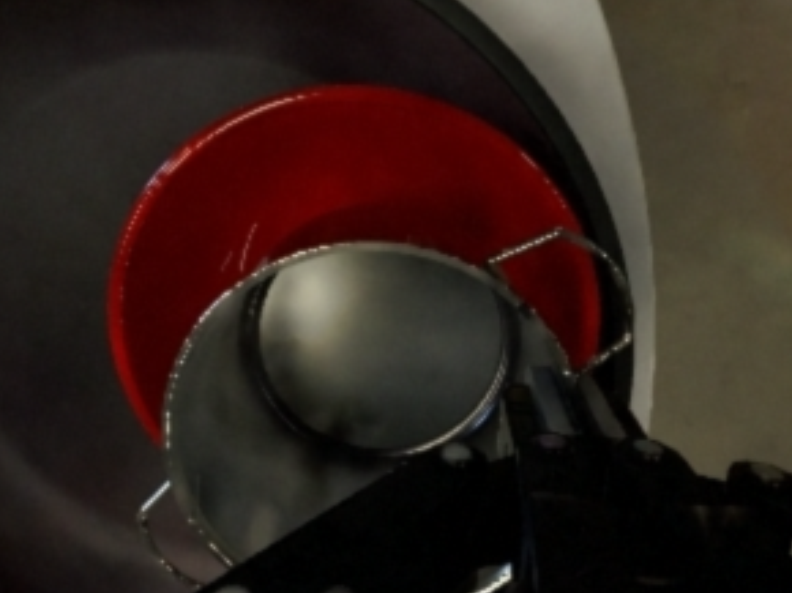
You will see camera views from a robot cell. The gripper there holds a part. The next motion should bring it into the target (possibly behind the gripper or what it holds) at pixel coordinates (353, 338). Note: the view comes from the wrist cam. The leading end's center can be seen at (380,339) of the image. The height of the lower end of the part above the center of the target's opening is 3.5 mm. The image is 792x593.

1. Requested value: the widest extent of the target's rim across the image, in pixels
464
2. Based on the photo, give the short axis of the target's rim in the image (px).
422
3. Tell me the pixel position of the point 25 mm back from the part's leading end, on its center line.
(378,370)
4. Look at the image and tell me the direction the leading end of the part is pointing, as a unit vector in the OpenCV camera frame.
[0.01, -0.25, 0.97]
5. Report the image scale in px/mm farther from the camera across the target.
2.8
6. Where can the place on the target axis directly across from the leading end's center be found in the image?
(352,343)
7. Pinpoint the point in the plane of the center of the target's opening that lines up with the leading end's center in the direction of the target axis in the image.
(380,334)
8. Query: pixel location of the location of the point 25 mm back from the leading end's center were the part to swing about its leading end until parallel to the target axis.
(378,375)
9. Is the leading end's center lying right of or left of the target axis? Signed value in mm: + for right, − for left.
+9
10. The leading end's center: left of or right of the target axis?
right
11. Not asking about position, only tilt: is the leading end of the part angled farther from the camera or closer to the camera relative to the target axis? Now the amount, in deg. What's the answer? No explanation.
3.7 deg farther
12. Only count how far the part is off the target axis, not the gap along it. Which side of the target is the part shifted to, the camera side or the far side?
The camera side, 2 mm.
